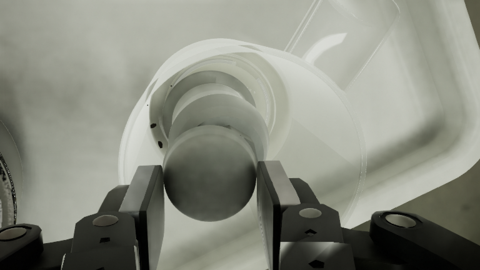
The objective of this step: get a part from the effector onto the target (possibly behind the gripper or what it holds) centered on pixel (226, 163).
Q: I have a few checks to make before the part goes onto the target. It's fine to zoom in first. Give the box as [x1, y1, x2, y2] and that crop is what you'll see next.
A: [90, 60, 290, 260]
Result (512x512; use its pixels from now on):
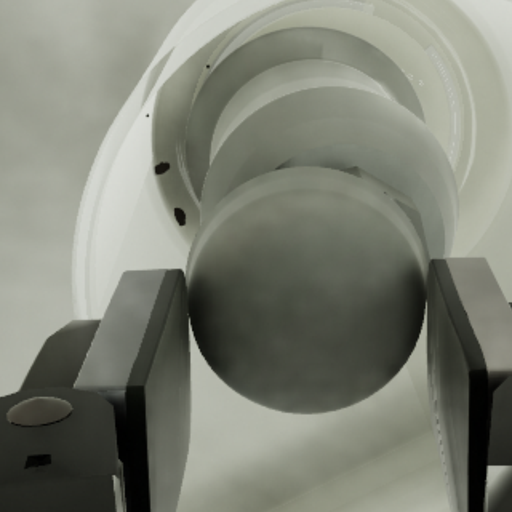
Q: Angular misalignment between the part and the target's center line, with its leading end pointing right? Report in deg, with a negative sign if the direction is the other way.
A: 4
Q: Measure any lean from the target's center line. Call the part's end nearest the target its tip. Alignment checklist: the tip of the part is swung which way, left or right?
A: right
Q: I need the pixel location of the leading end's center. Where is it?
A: (307, 284)
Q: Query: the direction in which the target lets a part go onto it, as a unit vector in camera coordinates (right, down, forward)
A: [-0.14, -0.27, 0.95]
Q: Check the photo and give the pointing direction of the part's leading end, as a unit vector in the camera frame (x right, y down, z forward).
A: [-0.05, -0.26, 0.96]
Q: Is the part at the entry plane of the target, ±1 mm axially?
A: no
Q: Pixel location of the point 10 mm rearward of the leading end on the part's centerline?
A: (307, 312)
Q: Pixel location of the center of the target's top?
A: (348, 263)
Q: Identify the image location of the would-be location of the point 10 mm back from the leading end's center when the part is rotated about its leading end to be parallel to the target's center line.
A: (314, 313)
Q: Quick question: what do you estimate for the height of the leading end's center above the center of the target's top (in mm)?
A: 17.2
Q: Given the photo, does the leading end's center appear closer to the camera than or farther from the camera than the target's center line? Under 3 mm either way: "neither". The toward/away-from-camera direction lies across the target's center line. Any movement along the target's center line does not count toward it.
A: closer
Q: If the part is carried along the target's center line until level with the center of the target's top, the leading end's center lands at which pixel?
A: (296, 240)
